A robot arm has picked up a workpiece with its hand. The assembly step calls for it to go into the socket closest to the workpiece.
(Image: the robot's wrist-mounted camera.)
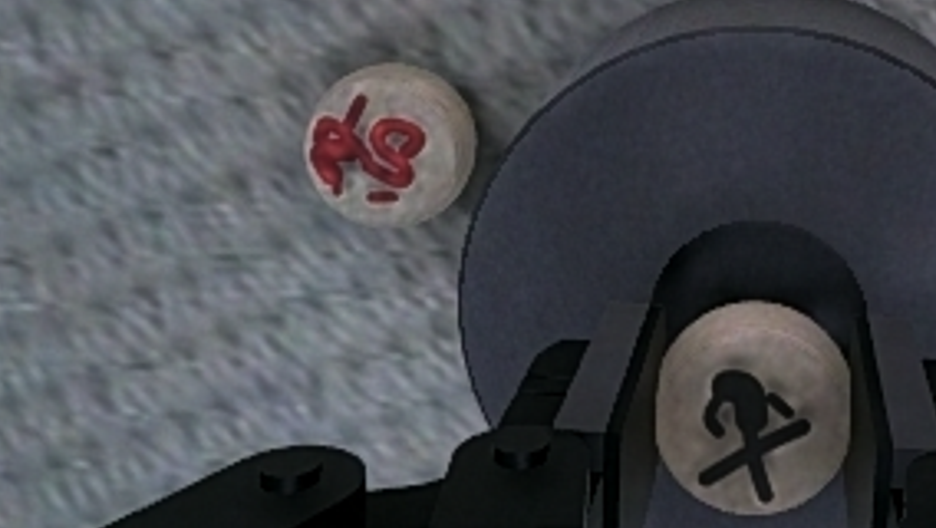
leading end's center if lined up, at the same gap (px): (753, 364)
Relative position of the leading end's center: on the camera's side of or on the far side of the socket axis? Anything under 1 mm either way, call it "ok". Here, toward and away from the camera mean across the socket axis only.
far side
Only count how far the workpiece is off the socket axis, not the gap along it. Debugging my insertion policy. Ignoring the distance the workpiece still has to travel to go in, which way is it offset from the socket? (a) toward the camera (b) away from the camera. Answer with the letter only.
b
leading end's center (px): (755, 387)
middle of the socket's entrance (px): (757, 323)
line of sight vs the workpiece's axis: 24°
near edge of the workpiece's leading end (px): (764, 298)
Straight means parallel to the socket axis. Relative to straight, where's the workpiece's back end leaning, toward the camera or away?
It's leaning toward the camera.
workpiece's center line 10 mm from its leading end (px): (752, 423)
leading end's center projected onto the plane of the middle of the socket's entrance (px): (759, 345)
